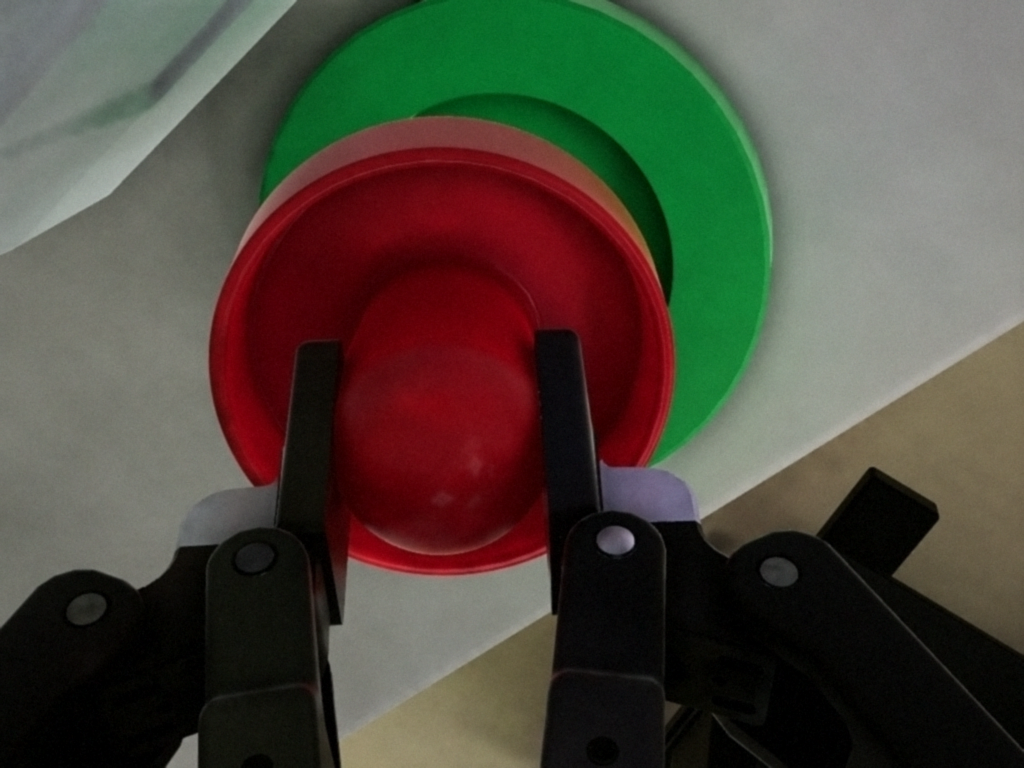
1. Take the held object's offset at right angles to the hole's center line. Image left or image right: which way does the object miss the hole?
Image right
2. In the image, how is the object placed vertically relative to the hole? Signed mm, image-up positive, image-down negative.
+9.6 mm
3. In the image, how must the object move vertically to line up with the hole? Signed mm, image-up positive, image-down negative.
-9.6 mm
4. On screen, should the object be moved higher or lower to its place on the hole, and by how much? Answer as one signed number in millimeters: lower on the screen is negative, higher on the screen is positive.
-9.6 mm
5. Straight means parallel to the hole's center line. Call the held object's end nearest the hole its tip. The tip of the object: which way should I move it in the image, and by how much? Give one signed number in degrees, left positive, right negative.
-14.7°
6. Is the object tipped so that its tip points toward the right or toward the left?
Its tip points toward the left.
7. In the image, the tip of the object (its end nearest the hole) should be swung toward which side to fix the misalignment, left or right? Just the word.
right
